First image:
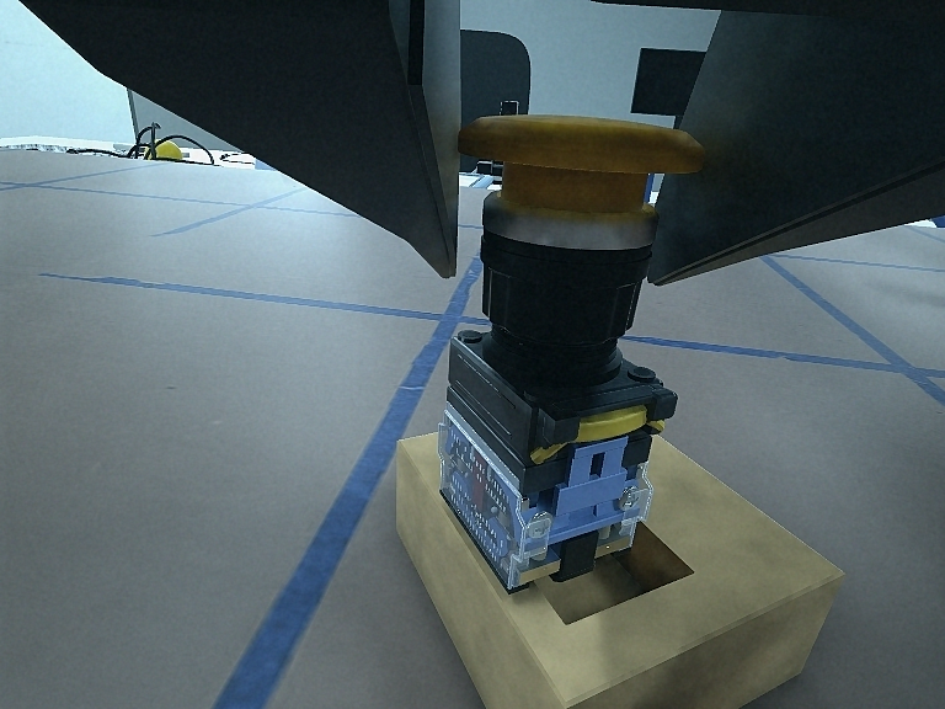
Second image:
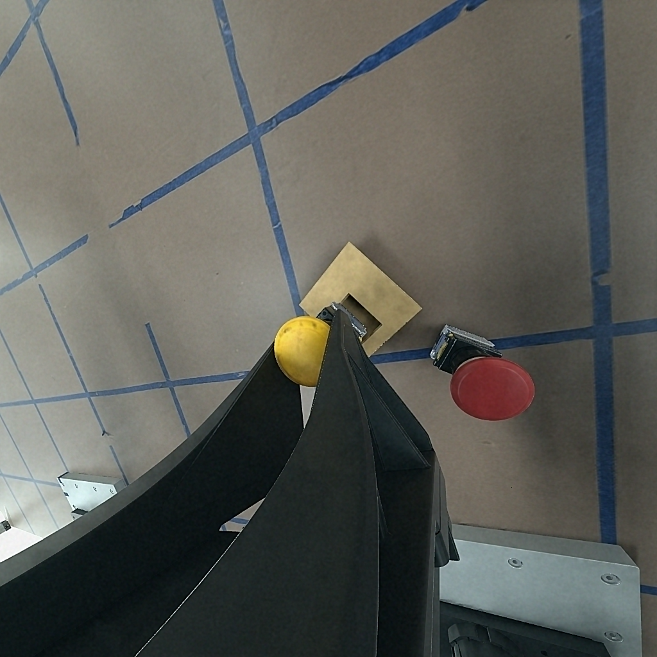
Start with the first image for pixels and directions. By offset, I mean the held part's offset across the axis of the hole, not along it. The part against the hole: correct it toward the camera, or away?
away
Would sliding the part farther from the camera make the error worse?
No
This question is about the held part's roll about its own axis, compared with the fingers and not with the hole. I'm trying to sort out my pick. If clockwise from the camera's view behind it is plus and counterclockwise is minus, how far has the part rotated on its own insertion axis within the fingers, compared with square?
-25°
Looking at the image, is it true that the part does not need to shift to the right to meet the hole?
No
